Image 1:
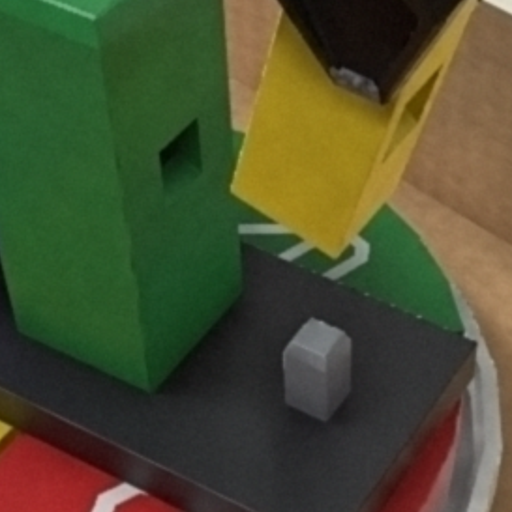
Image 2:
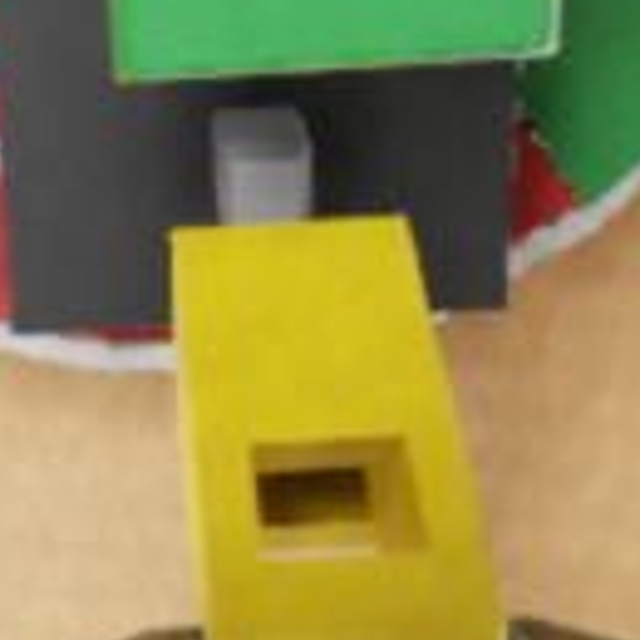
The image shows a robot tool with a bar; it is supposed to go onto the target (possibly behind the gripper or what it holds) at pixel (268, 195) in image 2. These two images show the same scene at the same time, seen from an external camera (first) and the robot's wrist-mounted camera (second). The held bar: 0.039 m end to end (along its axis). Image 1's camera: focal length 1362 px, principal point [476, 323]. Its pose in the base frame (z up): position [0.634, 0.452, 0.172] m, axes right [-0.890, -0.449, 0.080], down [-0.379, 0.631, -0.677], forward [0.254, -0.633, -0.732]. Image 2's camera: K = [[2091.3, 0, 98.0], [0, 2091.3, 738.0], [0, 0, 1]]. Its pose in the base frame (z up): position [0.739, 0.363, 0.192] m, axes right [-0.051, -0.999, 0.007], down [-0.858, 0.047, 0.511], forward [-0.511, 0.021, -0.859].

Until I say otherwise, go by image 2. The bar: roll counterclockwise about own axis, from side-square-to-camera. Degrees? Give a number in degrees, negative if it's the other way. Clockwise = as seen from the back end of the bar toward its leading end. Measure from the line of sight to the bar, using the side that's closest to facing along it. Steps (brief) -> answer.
Across its leading end, its midline runs from [174, 325] to [400, 311]
Square to the camera, that would run from [175, 339] to [400, 297]
So it's rolled about 8° clockwise
Final answer: -8

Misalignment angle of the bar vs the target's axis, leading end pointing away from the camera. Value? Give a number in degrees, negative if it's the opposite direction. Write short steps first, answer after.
Leading end at [287, 318]
20 mm back along its center line: [321, 528]
If it were straight, that would be at [318, 445]
The difference has a component of 86.6 px farther from the camera
At about 16.79 px/mm, that's 86.6 / 16.79 = 5.2 mm
Its back end leans asin(5.2 / 20) = 15° that way, so its leading end points closer to the camera
Final answer: -15
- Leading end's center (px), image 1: [314, 191]
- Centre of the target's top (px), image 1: [317, 336]
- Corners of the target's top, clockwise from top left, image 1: [309, 313], [348, 330], [325, 359], [285, 342]
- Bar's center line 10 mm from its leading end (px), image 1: [335, 132]
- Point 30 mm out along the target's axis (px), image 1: [316, 155]
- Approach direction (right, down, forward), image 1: [-0.08, 0.68, 0.73]
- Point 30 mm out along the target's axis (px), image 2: [306, 340]
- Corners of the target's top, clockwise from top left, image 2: [227, 157], [308, 153], [308, 232], [228, 236]
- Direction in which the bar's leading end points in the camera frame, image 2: [-0.03, -0.72, 0.70]
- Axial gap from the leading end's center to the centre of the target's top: 25.4 mm
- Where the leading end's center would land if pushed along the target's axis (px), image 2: [257, 199]
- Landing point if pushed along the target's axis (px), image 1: [316, 340]
